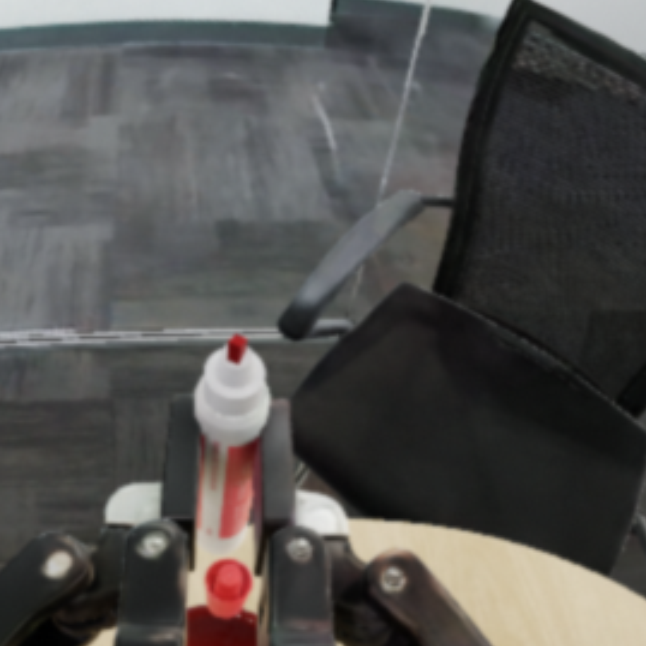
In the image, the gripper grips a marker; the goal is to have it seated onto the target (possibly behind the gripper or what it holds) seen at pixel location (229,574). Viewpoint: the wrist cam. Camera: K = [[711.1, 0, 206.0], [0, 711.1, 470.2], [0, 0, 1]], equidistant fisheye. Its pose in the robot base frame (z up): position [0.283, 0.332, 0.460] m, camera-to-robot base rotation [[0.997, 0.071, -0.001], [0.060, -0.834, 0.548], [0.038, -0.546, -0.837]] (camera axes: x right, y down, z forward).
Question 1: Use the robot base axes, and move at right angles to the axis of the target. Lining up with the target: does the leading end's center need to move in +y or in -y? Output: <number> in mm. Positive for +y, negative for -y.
+0.5
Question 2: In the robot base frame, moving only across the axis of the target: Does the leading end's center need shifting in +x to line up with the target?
yes
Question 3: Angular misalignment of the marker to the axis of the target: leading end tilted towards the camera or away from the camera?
away
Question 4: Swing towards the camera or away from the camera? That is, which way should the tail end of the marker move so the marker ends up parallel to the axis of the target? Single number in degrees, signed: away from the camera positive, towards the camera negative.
+9
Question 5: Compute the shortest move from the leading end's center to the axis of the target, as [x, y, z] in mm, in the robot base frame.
[6.2, 0.5, 0.0]
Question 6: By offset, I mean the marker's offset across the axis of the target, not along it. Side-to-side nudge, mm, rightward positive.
6.1 mm
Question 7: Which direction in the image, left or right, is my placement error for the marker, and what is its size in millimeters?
Left, 6.1 mm
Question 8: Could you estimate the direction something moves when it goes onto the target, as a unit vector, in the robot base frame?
[0.00, 0.00, -1.00]
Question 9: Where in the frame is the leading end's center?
[218, 529]
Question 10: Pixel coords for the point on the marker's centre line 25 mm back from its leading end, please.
[221, 502]
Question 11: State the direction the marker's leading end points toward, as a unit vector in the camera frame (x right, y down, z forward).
[-0.02, 0.41, 0.91]
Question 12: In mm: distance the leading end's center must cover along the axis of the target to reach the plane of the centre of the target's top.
36.0 mm
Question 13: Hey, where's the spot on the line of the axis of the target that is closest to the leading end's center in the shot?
[236, 529]
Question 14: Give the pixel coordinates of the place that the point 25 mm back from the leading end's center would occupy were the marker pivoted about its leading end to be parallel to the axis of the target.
[222, 491]
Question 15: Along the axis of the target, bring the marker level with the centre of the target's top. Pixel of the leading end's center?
[213, 574]
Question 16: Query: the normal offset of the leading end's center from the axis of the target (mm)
6.2
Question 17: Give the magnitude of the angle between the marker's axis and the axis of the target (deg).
9
